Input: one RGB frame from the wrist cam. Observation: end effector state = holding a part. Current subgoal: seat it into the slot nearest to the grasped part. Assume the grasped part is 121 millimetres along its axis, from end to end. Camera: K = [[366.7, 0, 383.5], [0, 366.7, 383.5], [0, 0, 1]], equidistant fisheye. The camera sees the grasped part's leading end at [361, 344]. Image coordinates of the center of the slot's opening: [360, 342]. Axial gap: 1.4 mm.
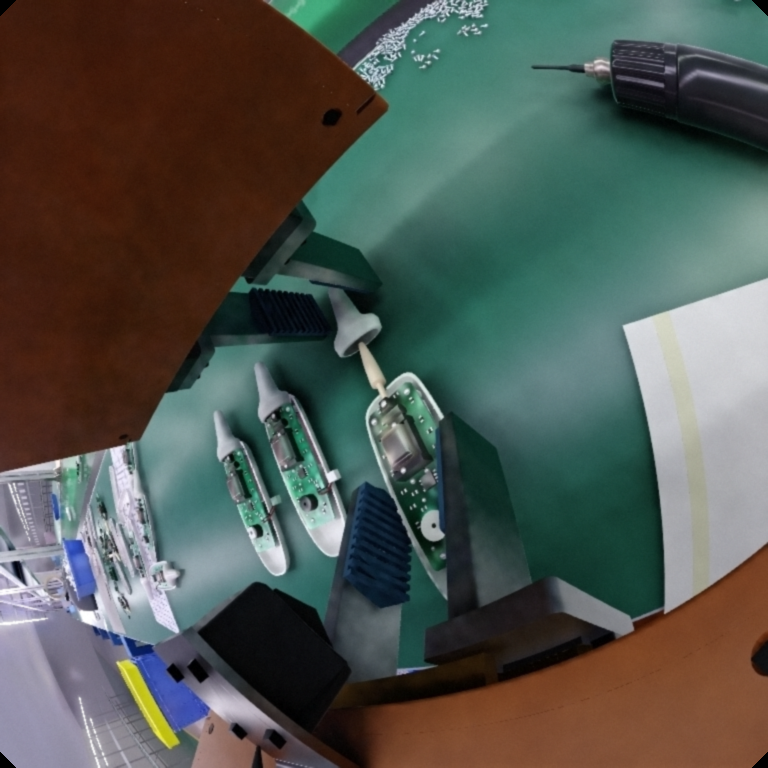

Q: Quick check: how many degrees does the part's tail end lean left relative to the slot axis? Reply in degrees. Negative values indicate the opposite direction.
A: 1

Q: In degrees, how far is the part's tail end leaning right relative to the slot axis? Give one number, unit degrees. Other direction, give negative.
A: -1

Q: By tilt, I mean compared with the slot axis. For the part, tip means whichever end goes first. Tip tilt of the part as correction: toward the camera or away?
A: As correction, the tip should be tilted 18° toward the camera.

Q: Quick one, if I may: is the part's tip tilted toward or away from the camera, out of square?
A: Away

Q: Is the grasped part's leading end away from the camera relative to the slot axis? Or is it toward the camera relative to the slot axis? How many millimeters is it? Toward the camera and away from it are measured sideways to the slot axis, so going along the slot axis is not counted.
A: 1.0 mm toward
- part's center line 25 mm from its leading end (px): [379, 384]
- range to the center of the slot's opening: 17.0 cm
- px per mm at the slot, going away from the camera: 0.9
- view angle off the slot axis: 65 deg
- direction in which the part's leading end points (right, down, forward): [-0.34, -0.74, 0.58]
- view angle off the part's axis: 48 deg
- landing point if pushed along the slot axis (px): [359, 341]
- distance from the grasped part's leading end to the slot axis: 1.0 mm
